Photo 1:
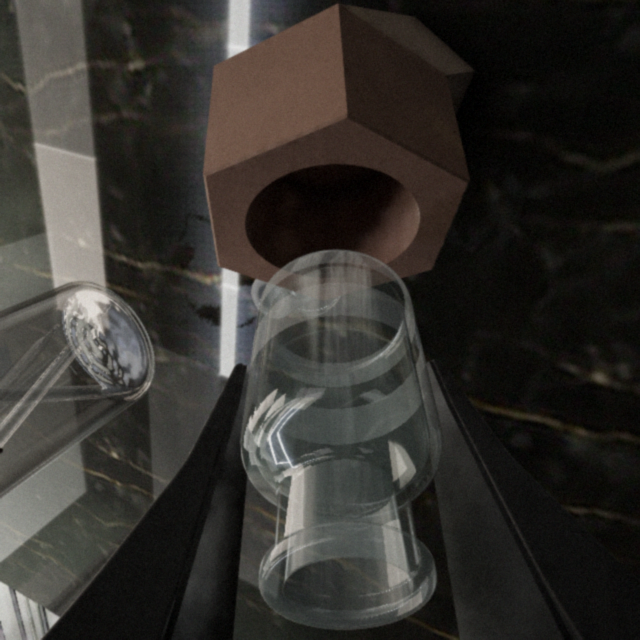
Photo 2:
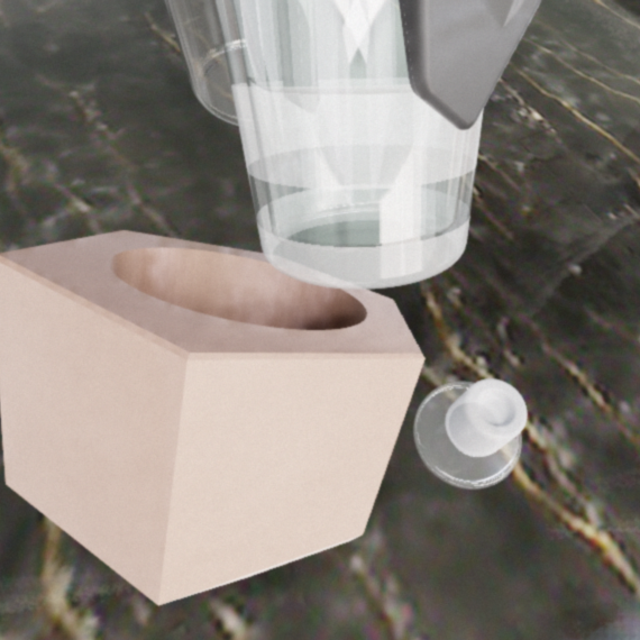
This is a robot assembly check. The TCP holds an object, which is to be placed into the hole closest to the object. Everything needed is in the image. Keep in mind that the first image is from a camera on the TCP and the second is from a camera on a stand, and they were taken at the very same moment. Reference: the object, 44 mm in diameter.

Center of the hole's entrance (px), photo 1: [332, 228]
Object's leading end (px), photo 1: [334, 310]
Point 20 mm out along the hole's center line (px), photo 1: [336, 293]
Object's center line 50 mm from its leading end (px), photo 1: [341, 448]
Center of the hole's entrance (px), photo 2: [252, 283]
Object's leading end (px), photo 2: [364, 250]
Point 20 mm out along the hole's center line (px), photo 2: [271, 170]
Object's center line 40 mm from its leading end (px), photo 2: [357, 14]
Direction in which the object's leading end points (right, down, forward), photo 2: [0.02, 0.81, 0.59]
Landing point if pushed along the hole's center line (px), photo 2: [353, 291]
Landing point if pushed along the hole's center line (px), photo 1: [333, 282]
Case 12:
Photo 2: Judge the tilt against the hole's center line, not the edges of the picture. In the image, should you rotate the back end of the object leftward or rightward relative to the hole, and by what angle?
Rightward, 18°
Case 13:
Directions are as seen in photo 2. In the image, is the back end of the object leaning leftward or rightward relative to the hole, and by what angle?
Leftward, 18°
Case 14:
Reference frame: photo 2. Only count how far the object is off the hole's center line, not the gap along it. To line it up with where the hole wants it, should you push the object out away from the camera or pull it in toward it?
Pull in
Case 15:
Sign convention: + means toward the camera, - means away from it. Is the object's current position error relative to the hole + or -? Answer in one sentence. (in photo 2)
The error is -.
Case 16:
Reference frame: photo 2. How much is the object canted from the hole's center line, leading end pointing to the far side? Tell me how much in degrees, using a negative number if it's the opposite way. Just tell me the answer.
14
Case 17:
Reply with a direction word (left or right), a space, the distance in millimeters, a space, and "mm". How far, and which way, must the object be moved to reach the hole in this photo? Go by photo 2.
left 21 mm
